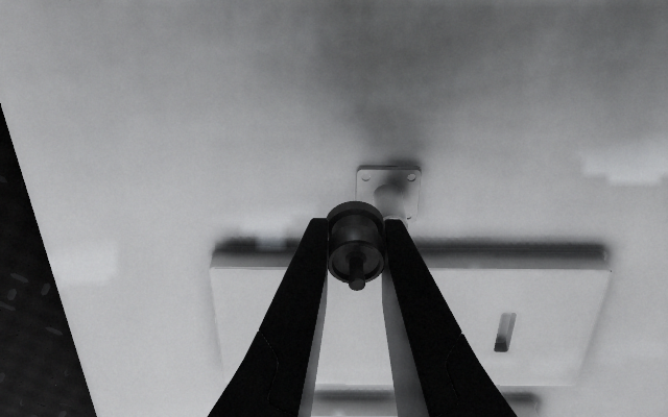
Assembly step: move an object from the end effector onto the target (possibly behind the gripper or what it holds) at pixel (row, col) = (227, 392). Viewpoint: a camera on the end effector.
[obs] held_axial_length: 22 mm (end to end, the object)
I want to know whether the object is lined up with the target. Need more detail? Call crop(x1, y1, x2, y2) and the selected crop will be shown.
crop(260, 150, 450, 340)
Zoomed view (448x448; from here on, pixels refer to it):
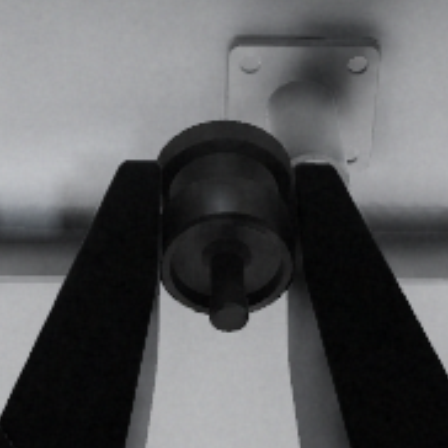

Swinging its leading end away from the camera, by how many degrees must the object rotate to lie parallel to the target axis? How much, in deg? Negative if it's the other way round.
4

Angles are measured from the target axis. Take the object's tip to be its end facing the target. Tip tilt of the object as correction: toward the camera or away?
As correction, the tip should be tilted 4° away from the camera.

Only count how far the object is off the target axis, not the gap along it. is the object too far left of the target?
yes

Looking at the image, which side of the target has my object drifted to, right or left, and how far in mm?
Left, 9.4 mm

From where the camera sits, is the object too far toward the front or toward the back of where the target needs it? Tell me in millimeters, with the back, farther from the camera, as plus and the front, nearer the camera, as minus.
-4.1 mm

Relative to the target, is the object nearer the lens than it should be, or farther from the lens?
Nearer

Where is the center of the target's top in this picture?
(311, 183)

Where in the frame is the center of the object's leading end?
(222, 173)

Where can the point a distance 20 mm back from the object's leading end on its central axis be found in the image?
(228, 303)

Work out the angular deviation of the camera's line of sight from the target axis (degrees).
35°

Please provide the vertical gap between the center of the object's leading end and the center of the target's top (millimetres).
2.6 mm

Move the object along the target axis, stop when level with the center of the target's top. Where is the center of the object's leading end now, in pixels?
(222, 160)
